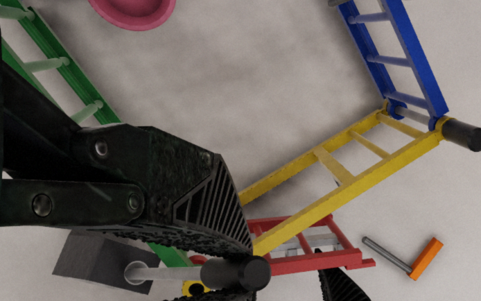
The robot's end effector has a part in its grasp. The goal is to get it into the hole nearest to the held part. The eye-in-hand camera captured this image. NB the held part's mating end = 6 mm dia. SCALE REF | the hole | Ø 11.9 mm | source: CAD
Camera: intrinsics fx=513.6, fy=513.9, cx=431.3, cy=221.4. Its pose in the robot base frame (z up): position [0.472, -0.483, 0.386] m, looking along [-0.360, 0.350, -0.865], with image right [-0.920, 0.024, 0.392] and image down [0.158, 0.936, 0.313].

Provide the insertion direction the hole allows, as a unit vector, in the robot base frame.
[0.56, 0.17, -0.81]
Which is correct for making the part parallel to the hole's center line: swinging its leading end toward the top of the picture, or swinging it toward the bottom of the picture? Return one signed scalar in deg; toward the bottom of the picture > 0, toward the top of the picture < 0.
-3
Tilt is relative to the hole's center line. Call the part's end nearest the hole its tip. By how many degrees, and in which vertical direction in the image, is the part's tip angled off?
3° down
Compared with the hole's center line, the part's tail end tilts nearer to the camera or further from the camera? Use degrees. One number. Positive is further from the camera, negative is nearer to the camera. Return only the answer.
-10
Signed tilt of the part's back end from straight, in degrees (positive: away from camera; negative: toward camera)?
-10°
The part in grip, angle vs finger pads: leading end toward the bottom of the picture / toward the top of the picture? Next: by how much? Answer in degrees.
0°
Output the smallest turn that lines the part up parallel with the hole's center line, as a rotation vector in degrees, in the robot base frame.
[-5, -7, -5]
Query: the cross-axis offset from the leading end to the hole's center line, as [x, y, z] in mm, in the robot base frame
[-4.4, 1.5, -2.7]
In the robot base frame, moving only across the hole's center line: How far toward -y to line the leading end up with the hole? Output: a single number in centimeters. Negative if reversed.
-0.15
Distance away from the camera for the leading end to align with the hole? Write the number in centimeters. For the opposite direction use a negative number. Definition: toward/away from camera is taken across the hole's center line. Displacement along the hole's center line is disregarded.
0.52
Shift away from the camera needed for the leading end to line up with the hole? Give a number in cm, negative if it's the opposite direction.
0.52
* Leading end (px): (127, 274)
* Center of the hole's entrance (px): (136, 272)
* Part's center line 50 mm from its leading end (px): (160, 273)
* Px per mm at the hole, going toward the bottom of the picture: 1.8
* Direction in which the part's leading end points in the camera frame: [-0.73, 0.07, 0.68]
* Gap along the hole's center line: 0.09 cm
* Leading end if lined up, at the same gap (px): (137, 273)
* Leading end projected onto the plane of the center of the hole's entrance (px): (126, 273)
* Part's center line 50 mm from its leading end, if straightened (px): (177, 280)
